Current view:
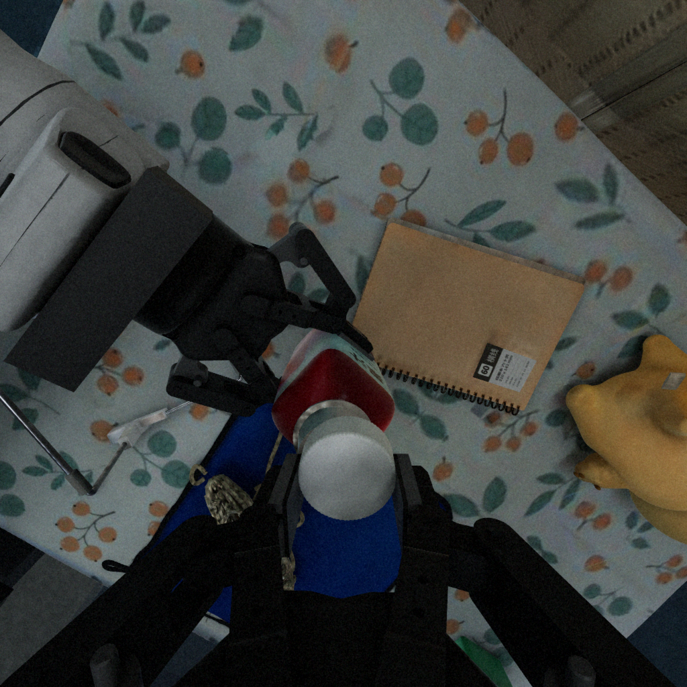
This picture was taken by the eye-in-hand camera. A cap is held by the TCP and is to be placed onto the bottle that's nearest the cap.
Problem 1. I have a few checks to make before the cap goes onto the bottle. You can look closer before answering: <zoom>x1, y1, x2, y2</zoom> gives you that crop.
<zoom>240, 380, 400, 540</zoom>
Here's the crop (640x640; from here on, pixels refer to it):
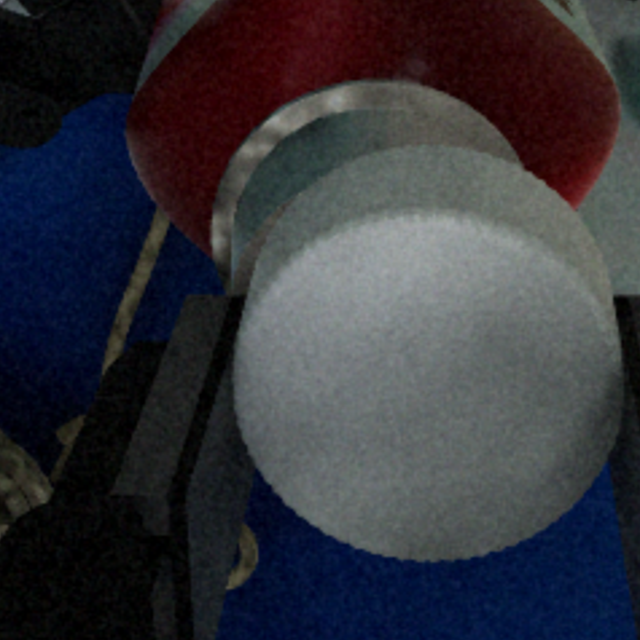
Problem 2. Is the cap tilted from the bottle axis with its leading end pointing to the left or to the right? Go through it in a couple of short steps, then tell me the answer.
Leading end at (430, 311)
10 mm back along its center line: (428, 360)
If it were straight, that would be at (434, 362)
The difference has a component of 5.6 px to the left
At about 9.44 px/mm, that's 5.6 / 9.44 = 0.6 mm
Its rear end leans asin(0.6 / 10) = 3° that way, so its leading end points to the right
Final answer: right
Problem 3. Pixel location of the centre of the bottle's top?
(376, 305)
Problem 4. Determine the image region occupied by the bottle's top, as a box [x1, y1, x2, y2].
[230, 173, 519, 431]
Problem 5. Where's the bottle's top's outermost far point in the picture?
(382, 433)
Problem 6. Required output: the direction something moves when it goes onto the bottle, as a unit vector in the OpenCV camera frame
[-0.03, -0.24, 0.97]
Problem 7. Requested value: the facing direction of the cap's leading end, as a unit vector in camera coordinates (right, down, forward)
[0.03, -0.21, 0.98]
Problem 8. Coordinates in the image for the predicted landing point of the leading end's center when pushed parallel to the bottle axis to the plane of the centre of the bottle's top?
(430, 303)
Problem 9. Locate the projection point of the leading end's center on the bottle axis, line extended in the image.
(376, 313)
